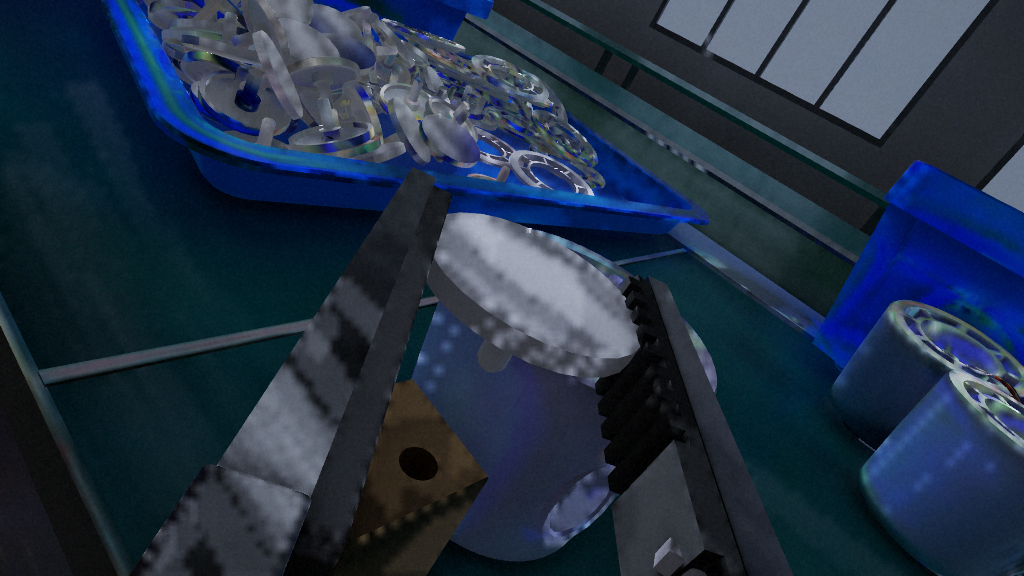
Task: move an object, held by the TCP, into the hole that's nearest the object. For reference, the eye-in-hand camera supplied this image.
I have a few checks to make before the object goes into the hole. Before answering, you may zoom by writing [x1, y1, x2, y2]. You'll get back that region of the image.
[290, 170, 610, 490]
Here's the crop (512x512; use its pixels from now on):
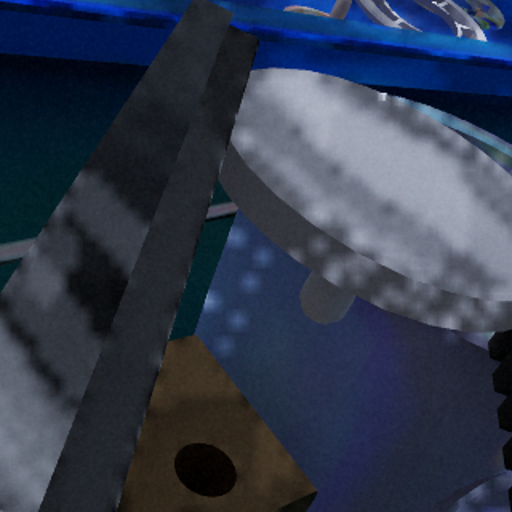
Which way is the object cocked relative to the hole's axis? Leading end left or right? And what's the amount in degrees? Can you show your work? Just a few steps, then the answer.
Leading end at [317, 312]
10 mm back along its center line: [365, 227]
If it were straight, that would be at [364, 228]
The difference has a component of 0.8 px right
At about 11.46 px/mm, that's 0.8 / 11.46 = 0.1 mm
Its top leans asin(0.1 / 10) = 1° that way, so its leading end points left
Answer: left, 1 degree
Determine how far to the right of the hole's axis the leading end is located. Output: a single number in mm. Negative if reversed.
2.1
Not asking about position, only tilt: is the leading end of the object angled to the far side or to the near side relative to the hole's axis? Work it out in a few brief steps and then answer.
If it were straight, the object would be seen about 56° from end-on
It's seen about 57° from end-on
Its top leans 57 - 56 = 1° to the far side, so its leading end points to the near side
Answer: near side
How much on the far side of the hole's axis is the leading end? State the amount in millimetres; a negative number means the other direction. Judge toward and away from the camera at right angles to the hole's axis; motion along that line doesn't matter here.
3.0
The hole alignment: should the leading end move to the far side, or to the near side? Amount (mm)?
near side, 3.0 mm
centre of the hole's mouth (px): [205, 469]
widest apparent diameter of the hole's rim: 65 px
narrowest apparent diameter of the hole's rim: 50 px
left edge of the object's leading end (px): [295, 299]
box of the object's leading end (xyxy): [294, 295, 339, 329]
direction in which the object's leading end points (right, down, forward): [-0.44, 0.80, 0.42]
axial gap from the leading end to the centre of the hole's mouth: 20.9 mm
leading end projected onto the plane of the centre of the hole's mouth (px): [234, 459]
